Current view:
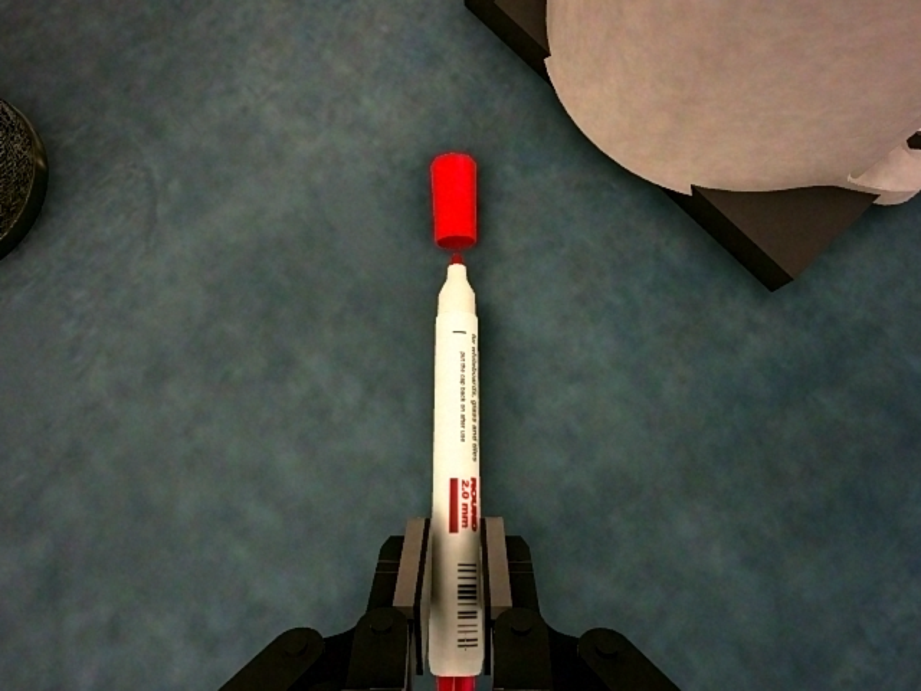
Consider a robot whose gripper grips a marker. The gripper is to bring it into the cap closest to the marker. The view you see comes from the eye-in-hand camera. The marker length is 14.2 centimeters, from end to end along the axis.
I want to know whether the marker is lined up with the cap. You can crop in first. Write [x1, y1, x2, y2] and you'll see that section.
[380, 180, 550, 350]
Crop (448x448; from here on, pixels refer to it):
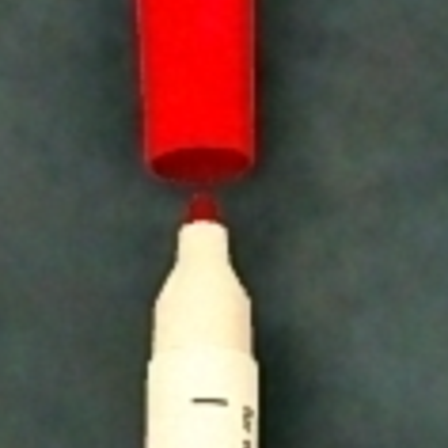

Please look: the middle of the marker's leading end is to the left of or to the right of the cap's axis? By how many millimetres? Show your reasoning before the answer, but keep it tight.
Leading end at (203, 195), cap at (200, 164)
Gap along the axis ≈ 6.5 mm
Pushed straight in, it lands at (201, 150)
Its miss has a component of 1.3 px right
Scale that way ≈ 7.12 px/mm
Offset = 1.3 / 7.12 = 0.2 mm
So: 0.2 mm right

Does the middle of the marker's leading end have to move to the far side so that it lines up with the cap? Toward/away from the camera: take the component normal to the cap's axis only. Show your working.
Leading end at (203, 195), cap at (200, 164)
Gap along the axis ≈ 6.5 mm
Pushed straight in, it lands at (201, 150)
Its miss has a component of 13.8 px to the near side
Scale that way ≈ 2.56 px/mm
Offset = 13.8 / 2.56 = 5.4 mm
So: yes

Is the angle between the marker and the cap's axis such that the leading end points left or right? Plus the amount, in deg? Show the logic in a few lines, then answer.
Leading end at (203, 195)
30 mm back along its center line: (202, 394)
If it were straight, that would be at (210, 408)
The difference has a component of 7.4 px left
At about 7.53 px/mm, that's 7.4 / 7.53 = 1.0 mm
Its tail end leans asin(1.0 / 30) = 2° that way, so its leading end points right
So: 2 deg right

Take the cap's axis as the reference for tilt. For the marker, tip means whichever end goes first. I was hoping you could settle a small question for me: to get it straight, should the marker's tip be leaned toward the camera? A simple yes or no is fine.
Yes

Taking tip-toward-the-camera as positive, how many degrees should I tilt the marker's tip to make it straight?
11 degrees
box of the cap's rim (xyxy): [154, 147, 247, 181]
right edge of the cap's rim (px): (247, 163)
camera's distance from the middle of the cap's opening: 23.1 cm
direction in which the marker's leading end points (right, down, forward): [0.00, -0.93, 0.38]
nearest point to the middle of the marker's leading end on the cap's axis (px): (202, 208)
